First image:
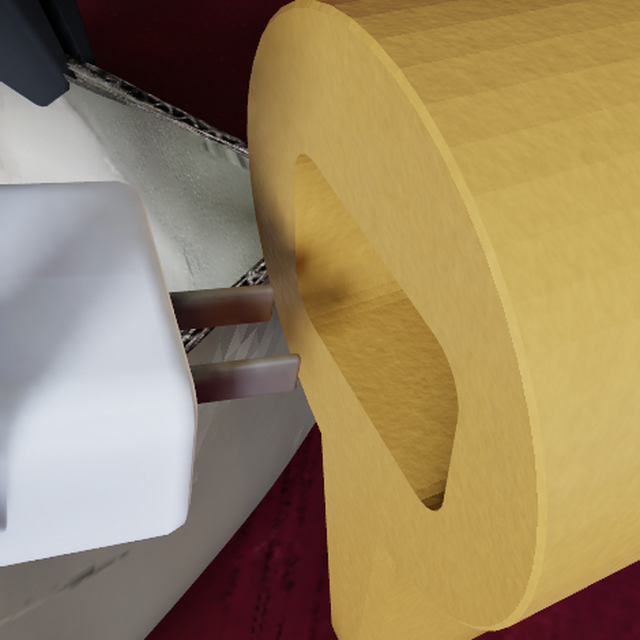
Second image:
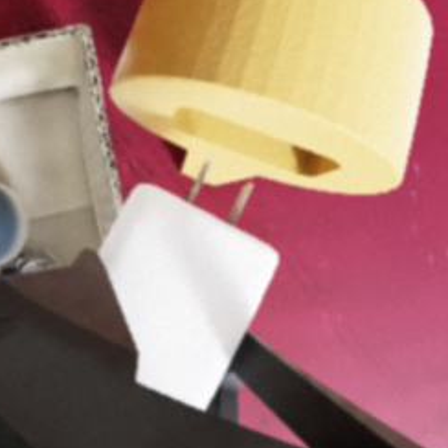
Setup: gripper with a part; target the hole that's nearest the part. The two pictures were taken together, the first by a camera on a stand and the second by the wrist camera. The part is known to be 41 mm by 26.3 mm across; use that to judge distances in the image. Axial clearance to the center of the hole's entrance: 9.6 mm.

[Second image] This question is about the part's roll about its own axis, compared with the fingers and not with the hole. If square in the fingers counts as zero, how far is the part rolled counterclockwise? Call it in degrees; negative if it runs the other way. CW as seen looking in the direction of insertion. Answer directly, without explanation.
12
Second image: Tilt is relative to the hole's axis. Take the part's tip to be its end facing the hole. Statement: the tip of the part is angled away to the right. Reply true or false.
true
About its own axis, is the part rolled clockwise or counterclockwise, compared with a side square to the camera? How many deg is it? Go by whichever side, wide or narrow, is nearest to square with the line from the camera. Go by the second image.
7° clockwise
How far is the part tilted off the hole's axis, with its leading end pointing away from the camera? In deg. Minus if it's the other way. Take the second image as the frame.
9
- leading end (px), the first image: (285, 336)
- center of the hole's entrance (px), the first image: (365, 331)
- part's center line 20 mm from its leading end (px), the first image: (120, 354)
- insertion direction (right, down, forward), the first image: [0.84, -0.30, 0.46]
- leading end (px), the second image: (228, 173)
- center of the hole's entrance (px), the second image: (252, 145)
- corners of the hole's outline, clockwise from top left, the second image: (179, 102), (349, 165), (308, 178), (167, 126)
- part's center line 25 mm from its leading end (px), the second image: (187, 256)
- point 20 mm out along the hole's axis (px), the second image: (228, 214)
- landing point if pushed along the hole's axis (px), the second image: (239, 140)
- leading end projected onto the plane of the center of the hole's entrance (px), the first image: (353, 314)
